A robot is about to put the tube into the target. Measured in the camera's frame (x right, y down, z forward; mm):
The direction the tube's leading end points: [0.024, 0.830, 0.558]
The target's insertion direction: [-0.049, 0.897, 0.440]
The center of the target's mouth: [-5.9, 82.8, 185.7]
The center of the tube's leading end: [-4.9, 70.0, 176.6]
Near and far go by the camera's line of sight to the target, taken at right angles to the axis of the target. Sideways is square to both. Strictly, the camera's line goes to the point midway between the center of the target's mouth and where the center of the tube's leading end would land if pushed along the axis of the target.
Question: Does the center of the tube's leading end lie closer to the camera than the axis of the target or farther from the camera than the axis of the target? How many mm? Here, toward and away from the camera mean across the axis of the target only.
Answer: closer, 2.4 mm

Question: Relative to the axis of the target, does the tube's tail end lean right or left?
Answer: left

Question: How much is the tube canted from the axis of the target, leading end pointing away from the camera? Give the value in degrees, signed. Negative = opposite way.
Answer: 8
